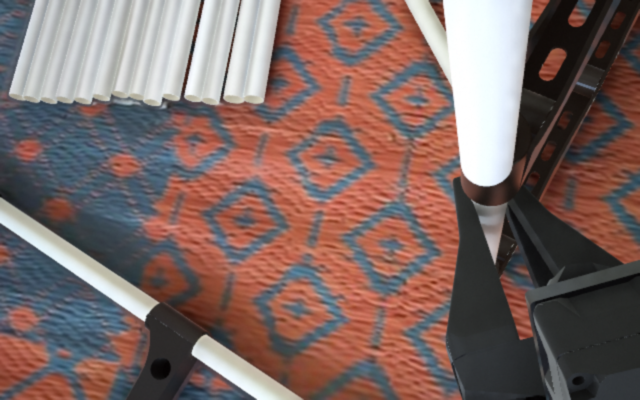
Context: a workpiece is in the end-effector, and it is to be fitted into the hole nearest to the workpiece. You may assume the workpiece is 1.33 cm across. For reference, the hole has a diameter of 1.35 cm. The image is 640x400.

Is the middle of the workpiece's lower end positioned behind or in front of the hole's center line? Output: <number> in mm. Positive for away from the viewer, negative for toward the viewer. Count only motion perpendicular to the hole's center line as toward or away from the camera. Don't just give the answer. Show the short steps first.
Leading end at (486, 162), hole at (495, 136)
Gap along the axis ≈ 6.4 mm
Pushed straight in, it lands at (485, 170)
Its miss has a component of 34.3 px toward the viewer
Scale that way ≈ 3.41 px/mm
Offset = 34.3 / 3.41 = 10.1 mm
=> -10.1
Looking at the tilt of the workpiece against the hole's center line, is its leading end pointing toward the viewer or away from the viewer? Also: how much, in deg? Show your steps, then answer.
If it were straight, the workpiece would be seen about 20° from end-on
It's seen about 19° from end-on
Its top leans 20 - 19 = 1° toward the viewer, so its leading end points away from the viewer
=> 1° away
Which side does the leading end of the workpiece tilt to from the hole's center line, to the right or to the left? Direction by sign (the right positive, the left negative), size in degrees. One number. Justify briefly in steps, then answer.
Leading end at (486, 162)
50 mm back along its center line: (486, 79)
If it were straight, that would be at (493, 75)
The difference has a component of 5.6 px to the left
At about 5.3 px/mm, that's 5.6 / 5.3 = 1.1 mm
Its top leans asin(1.1 / 50) = 1° that way, so its leading end points to the right
=> 1
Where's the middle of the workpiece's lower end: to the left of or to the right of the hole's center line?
Left
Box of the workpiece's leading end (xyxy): [460, 138, 512, 186]
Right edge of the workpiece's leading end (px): (512, 163)
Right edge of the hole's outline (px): (520, 137)
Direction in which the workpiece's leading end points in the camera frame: [0.23, 0.27, 0.93]
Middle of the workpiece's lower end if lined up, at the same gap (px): (496, 127)
